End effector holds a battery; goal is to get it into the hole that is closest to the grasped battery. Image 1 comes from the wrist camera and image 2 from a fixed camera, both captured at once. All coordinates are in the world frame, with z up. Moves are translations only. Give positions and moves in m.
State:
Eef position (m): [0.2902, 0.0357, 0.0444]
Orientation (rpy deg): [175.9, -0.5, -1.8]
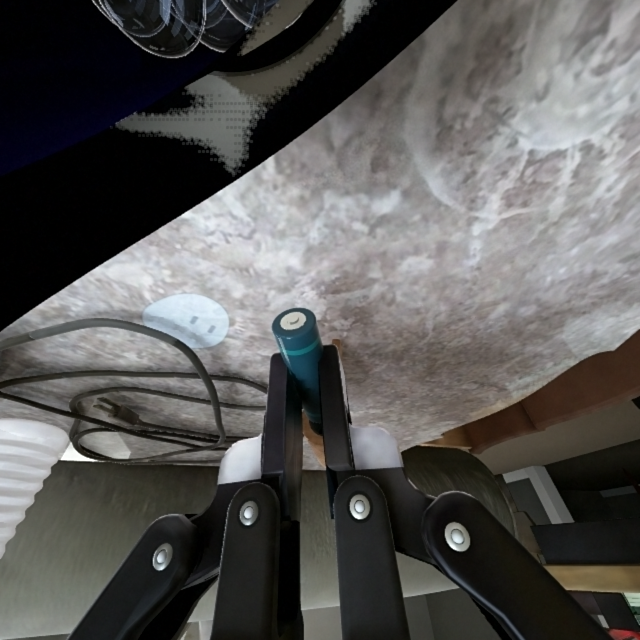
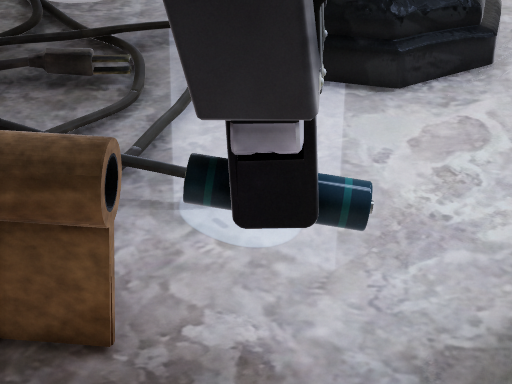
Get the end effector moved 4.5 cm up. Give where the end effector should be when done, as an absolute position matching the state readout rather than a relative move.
[0.2902, 0.0357, 0.0894]
